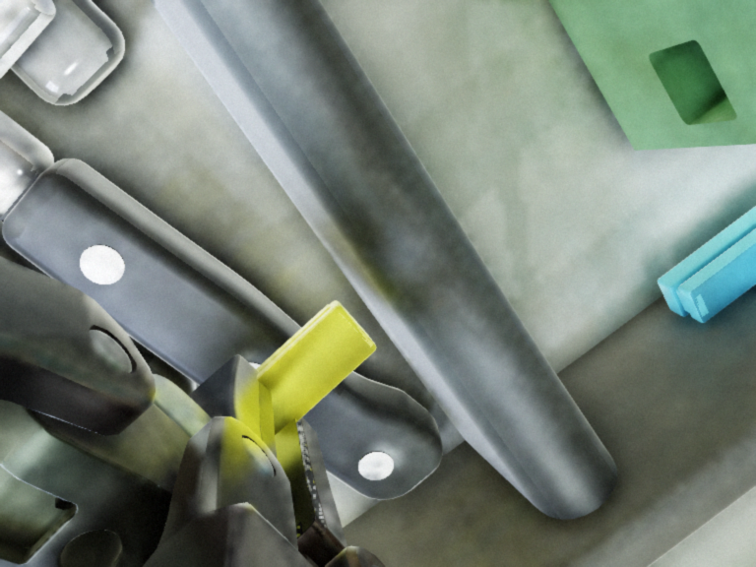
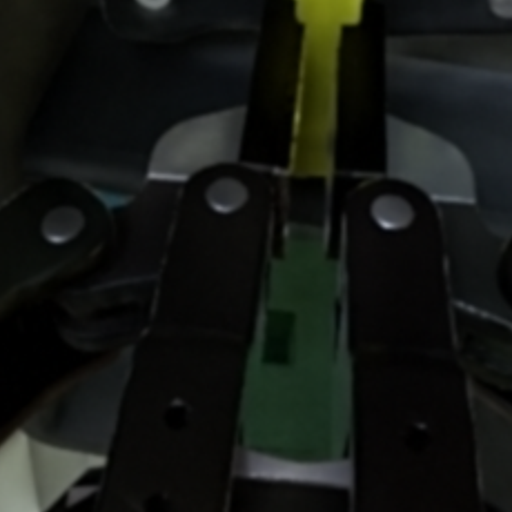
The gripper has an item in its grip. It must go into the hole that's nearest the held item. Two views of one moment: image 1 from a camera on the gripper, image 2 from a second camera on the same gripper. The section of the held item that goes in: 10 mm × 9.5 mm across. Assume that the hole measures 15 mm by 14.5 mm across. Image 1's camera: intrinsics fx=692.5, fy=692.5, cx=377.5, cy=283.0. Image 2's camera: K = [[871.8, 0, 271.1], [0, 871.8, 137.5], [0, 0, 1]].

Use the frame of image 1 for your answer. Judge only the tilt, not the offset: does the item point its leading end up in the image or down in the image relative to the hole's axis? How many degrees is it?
up, 7 degrees
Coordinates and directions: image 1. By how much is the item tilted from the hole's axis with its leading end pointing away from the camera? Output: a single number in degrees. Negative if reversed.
1
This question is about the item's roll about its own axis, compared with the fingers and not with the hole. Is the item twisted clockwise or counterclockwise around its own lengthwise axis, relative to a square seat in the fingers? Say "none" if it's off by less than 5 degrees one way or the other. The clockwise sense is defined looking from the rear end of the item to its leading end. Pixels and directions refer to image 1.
counterclockwise
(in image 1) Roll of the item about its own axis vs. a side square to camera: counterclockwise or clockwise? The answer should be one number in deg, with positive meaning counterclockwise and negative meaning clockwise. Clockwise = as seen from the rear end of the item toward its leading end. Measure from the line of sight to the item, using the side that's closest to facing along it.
-10
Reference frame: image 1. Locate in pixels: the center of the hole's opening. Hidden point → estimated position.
[690, 85]
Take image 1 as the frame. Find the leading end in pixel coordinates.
[356, 321]
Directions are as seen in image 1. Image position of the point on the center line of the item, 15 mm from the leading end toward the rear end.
[287, 383]
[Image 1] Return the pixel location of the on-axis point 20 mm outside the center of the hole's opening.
[592, 154]
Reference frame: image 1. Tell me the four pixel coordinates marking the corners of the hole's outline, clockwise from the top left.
[646, 54], [696, 38], [739, 119], [685, 125]
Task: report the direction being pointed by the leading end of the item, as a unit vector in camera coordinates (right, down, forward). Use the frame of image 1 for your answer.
[0.74, -0.67, 0.04]
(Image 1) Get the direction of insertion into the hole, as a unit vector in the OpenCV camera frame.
[0.82, -0.58, 0.02]
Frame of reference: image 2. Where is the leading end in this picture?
[313, 156]
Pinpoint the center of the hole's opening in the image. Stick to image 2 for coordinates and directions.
[267, 335]
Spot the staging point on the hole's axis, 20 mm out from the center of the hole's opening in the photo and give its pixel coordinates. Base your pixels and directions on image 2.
[278, 291]
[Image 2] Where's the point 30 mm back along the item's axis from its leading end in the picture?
[324, 41]
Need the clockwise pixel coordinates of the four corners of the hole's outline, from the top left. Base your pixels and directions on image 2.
[239, 306], [296, 311], [296, 365], [236, 360]
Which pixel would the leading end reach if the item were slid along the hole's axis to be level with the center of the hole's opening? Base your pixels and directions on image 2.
[267, 336]
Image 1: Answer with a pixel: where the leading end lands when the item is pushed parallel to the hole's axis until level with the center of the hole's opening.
[691, 85]
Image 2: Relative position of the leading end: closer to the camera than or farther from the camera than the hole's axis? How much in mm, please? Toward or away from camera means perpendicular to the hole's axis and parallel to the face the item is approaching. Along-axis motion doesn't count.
closer, 0.3 mm
